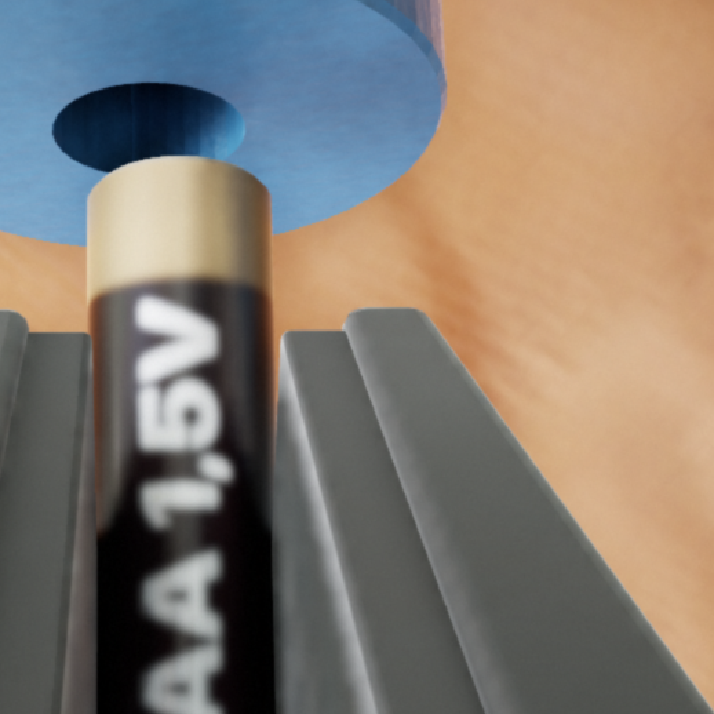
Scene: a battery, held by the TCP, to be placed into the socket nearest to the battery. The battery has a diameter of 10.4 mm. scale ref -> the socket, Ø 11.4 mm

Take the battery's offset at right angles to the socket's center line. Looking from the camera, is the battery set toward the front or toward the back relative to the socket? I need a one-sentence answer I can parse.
It is set toward the front.
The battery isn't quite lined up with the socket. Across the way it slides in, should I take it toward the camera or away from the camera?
away
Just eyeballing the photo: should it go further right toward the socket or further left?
It should go further left.
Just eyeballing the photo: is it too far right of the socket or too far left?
It's too far right.
